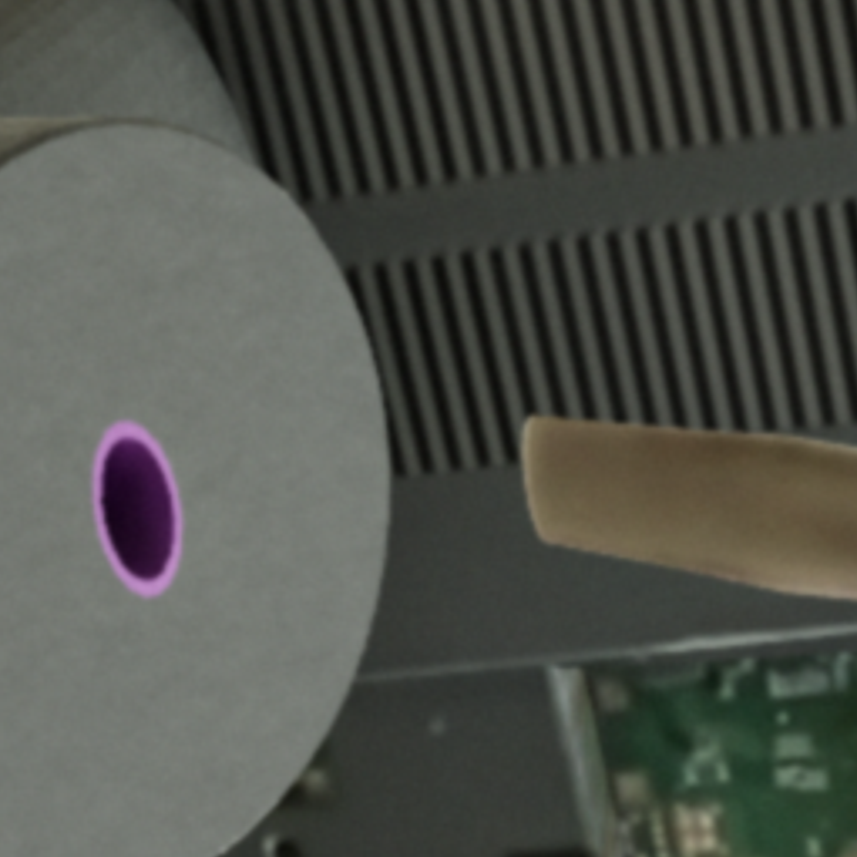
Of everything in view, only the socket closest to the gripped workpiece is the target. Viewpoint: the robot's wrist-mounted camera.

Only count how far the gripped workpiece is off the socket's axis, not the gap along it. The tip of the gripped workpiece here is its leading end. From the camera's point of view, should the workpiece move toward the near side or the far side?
Toward the far side.

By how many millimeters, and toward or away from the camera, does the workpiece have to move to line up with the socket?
2.4 mm away from the camera.

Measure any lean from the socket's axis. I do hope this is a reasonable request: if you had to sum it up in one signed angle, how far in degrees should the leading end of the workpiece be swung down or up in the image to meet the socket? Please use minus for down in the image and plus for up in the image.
-3°

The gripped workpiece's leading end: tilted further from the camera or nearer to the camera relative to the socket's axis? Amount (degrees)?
4° nearer

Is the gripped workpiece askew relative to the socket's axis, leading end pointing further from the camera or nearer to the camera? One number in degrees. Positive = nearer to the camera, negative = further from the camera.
4

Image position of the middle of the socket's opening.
[138, 509]

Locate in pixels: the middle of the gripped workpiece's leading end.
[534, 479]

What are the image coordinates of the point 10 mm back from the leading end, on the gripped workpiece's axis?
[685, 498]

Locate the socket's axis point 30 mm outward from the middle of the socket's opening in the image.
[513, 540]

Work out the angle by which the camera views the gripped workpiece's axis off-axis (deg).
56

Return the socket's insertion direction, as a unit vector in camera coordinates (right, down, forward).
[-0.80, -0.06, 0.59]

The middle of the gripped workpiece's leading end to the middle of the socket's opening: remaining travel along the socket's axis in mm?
33.1 mm

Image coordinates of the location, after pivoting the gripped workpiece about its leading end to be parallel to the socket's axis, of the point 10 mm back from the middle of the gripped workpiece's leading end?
[678, 489]

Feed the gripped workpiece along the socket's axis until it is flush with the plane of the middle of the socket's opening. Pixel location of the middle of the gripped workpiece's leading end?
[114, 450]
